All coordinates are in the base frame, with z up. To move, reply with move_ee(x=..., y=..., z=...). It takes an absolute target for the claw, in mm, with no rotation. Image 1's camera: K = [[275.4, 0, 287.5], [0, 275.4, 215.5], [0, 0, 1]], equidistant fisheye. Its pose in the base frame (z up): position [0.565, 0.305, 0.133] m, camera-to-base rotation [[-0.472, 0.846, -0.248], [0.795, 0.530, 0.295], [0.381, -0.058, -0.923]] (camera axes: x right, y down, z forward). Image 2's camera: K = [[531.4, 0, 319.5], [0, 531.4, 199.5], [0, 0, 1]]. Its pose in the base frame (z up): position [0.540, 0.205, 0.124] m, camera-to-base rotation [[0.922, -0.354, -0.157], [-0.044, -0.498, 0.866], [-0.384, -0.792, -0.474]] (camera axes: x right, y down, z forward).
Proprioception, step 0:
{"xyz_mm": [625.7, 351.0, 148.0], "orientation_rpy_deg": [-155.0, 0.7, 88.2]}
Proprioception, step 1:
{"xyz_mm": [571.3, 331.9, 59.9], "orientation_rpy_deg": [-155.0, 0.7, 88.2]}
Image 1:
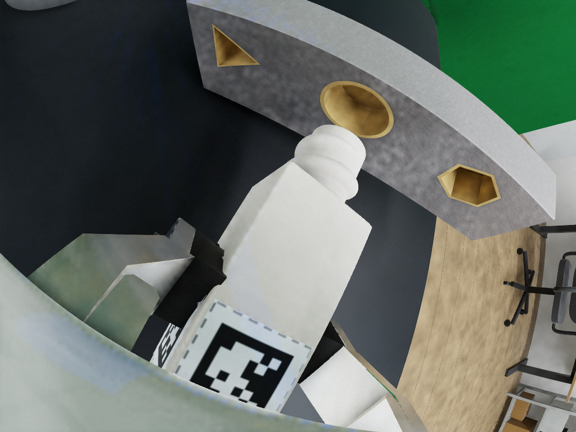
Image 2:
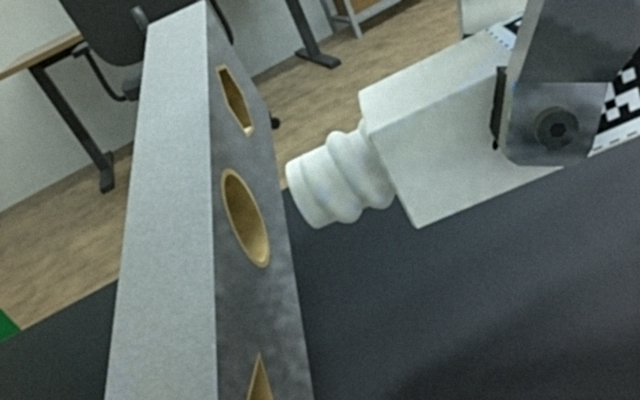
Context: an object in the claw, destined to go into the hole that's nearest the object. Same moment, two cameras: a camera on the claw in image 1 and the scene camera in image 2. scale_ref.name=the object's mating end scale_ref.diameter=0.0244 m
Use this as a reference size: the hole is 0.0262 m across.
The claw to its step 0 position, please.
move_ee(x=625.7, y=351.0, z=148.0)
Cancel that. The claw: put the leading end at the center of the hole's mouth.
move_ee(x=554.4, y=331.4, z=60.2)
